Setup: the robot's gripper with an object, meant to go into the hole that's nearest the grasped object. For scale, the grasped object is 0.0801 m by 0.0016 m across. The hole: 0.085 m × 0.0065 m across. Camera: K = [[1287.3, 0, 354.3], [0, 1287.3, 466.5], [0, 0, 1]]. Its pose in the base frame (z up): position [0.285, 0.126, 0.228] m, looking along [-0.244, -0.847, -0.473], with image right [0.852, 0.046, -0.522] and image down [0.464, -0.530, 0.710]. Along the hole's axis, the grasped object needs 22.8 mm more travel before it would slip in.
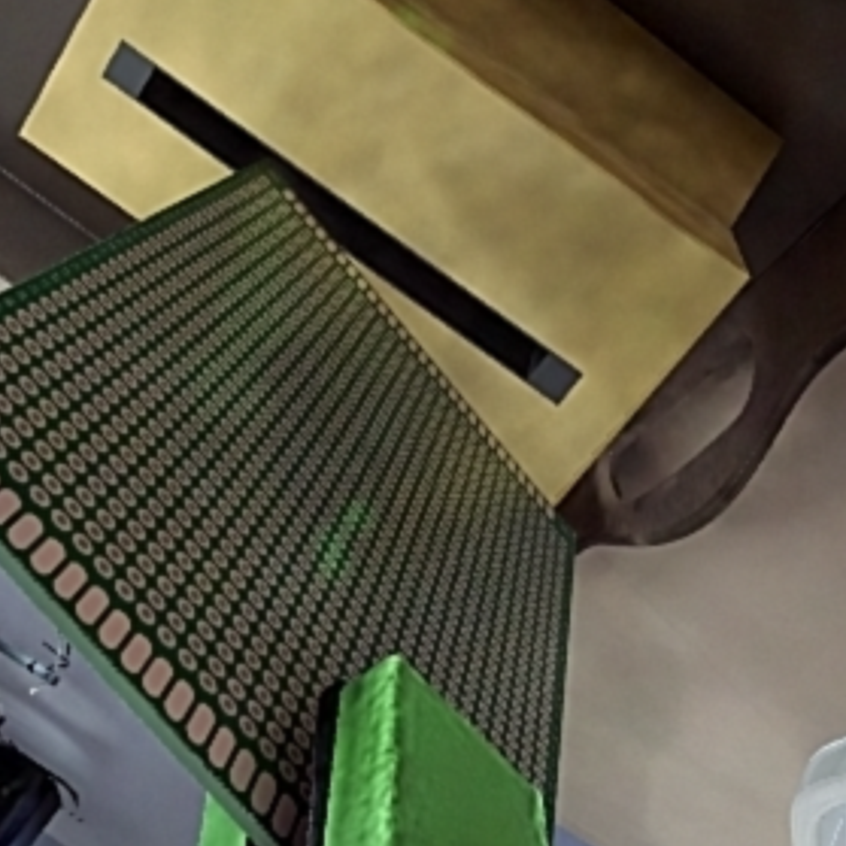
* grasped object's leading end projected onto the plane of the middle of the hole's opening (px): [439, 318]
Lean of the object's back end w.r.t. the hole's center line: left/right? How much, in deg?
0°
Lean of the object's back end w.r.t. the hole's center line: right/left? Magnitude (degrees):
0°
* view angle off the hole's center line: 16°
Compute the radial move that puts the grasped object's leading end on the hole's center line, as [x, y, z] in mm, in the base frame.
[-21.3, 10.1, -1.1]
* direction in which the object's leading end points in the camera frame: [0.19, -0.35, 0.92]
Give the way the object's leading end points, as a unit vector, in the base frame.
[-0.23, -0.58, -0.78]
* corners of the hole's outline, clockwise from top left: [154, 66], [549, 352], [527, 380], [136, 98]
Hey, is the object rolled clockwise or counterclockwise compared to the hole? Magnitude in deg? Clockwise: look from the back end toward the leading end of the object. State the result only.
clockwise, 15°
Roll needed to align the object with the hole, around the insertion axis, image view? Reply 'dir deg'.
ccw 15
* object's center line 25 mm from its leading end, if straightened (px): [398, 403]
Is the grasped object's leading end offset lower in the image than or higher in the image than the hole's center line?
lower
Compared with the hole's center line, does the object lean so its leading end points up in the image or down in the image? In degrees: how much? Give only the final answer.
down, 1°
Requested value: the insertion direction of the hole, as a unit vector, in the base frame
[-0.23, -0.57, -0.79]
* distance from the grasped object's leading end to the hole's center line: 0.0236 m
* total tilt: 1°
